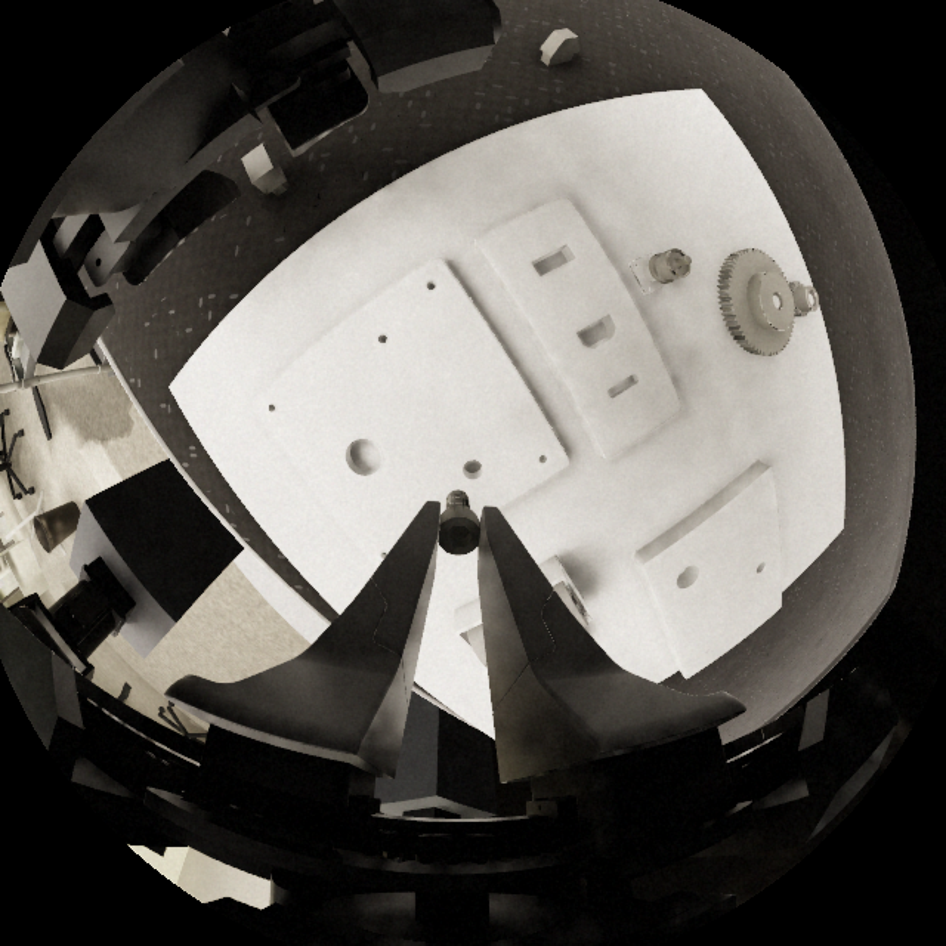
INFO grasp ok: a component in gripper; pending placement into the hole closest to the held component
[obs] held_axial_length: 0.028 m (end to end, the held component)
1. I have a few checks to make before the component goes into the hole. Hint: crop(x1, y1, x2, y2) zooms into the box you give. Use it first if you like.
crop(350, 400, 500, 550)
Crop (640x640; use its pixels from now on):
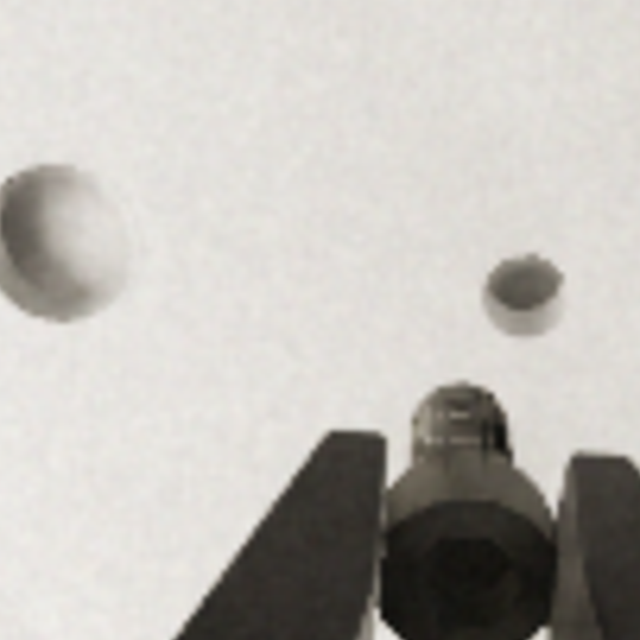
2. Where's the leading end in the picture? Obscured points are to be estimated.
(459, 425)
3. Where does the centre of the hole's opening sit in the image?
(526, 297)
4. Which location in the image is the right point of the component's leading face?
(508, 421)
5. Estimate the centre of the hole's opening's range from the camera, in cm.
15.6 cm
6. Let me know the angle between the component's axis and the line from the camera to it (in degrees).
21.9°
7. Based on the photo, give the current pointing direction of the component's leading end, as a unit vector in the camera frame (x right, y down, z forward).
[-0.06, -0.30, 0.95]
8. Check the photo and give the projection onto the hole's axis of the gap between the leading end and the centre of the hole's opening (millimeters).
33.3 mm
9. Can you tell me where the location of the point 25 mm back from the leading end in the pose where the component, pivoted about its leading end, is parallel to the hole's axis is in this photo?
(458, 566)
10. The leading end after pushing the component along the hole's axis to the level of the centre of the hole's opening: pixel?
(460, 302)
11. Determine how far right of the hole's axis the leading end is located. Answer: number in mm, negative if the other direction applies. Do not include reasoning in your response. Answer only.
-6.9
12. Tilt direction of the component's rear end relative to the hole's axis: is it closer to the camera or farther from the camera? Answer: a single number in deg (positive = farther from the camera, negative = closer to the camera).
-0.7
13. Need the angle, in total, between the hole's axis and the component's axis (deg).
1.3°
